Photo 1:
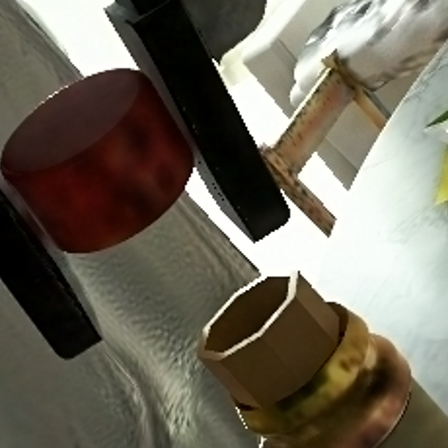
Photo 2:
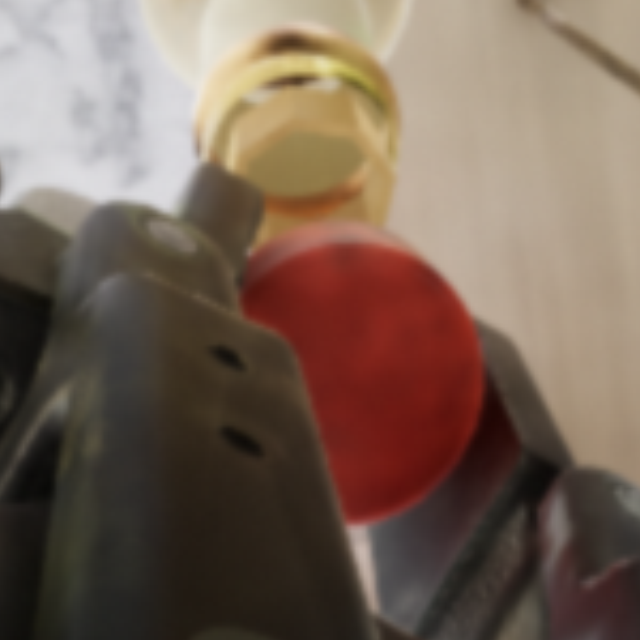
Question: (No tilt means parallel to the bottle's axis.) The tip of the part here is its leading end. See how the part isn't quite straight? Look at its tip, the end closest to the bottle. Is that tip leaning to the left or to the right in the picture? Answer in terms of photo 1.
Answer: Left
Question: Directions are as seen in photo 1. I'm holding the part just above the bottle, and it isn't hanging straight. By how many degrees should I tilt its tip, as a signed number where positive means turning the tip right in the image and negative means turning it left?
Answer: 7°
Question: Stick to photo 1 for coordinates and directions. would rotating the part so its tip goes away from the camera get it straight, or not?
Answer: no
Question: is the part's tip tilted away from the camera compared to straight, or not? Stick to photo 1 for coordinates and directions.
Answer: yes
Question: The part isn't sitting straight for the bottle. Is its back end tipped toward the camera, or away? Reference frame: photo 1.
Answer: Toward
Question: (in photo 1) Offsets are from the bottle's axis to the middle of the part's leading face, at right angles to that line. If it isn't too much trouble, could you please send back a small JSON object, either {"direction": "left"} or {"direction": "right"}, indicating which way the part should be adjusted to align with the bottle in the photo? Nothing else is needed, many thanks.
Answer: {"direction": "right"}
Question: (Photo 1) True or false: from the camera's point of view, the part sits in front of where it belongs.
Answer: False
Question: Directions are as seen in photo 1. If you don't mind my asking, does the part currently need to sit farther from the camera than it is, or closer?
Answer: closer
